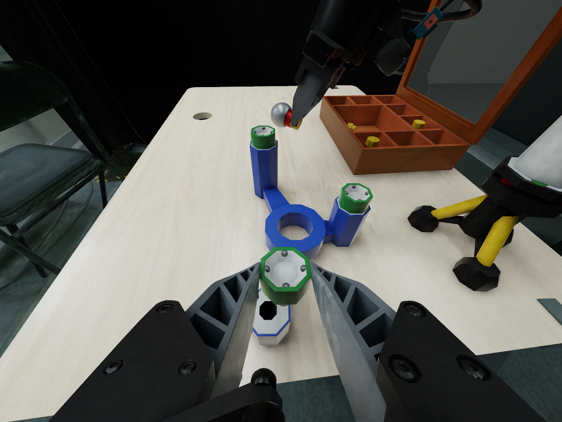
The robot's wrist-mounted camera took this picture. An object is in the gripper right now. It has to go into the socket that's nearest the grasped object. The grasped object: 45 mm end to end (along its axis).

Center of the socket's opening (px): [268, 310]
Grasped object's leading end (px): [283, 300]
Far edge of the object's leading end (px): [283, 293]
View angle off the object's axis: 24°
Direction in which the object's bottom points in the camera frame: [-0.01, 0.74, 0.67]

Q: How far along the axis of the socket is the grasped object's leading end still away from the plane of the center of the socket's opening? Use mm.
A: Unclear from this far: probably 8 to 27 mm. A closer look would settle it.
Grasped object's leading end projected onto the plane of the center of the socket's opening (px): [283, 308]
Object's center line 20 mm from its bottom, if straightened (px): [284, 290]
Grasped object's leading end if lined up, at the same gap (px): [267, 302]

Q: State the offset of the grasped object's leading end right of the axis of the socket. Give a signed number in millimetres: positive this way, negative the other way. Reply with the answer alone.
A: 12.2

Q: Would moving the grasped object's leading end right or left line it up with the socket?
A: Left

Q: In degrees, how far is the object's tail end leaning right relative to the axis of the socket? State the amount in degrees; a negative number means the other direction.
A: 0

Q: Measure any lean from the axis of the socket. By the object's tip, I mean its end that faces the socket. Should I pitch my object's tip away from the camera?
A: Yes.

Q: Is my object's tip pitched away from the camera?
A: No.

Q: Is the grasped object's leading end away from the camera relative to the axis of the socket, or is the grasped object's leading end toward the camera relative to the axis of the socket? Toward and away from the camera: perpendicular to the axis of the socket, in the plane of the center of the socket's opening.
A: Away

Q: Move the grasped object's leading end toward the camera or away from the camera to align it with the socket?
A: Toward
